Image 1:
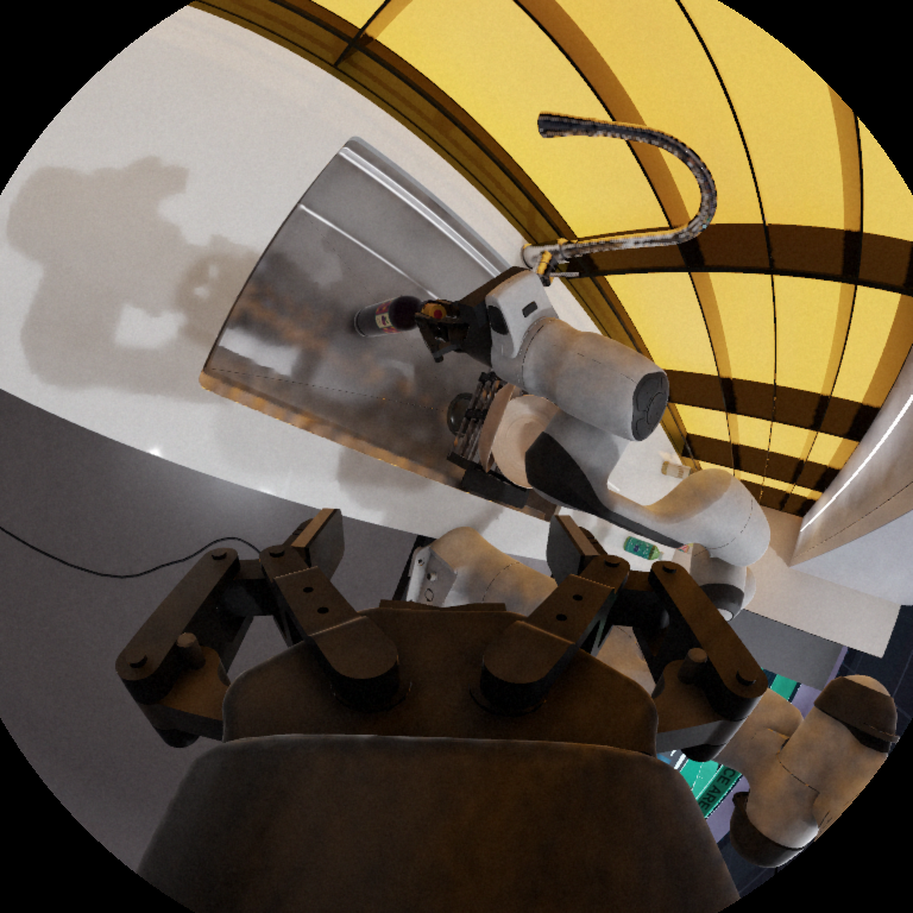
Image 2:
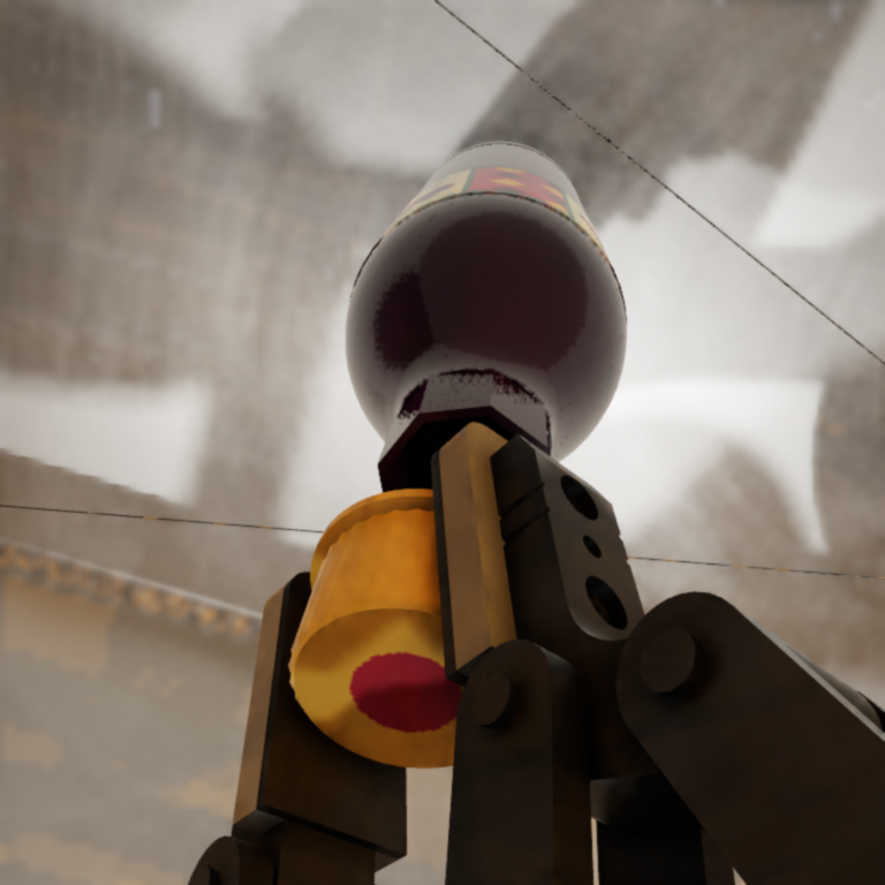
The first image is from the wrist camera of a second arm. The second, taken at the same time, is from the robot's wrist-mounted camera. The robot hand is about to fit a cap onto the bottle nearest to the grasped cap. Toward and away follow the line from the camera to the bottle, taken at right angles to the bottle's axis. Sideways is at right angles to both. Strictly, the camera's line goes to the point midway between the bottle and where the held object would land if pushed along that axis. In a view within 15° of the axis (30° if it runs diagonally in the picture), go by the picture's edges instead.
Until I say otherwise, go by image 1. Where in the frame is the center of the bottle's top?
(431, 308)
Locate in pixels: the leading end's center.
(430, 313)
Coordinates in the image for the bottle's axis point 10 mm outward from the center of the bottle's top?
(435, 307)
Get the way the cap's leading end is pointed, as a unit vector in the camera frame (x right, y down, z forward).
[-0.57, -0.36, 0.74]
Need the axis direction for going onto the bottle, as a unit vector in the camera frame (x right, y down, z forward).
[-0.63, -0.21, 0.75]
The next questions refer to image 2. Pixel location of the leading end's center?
(427, 584)
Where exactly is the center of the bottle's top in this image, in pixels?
(466, 488)
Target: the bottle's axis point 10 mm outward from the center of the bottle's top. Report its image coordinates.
(462, 522)
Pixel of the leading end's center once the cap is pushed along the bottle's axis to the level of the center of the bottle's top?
(432, 557)
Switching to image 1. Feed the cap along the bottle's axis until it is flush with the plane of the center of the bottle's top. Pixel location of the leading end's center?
(427, 314)
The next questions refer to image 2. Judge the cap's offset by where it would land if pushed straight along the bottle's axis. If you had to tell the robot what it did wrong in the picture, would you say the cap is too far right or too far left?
I'd say it's too far left.
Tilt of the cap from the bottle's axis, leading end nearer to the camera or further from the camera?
nearer
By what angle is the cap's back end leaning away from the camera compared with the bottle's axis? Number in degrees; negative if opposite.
9
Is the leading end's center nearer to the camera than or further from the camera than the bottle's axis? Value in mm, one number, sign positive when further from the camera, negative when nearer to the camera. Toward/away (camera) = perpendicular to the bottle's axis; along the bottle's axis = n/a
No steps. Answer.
12
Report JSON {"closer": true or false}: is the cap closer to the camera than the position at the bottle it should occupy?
{"closer": false}
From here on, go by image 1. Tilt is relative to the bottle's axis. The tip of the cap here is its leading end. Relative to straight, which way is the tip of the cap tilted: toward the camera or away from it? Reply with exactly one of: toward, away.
away
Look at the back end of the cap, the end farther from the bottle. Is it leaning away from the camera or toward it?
Toward it
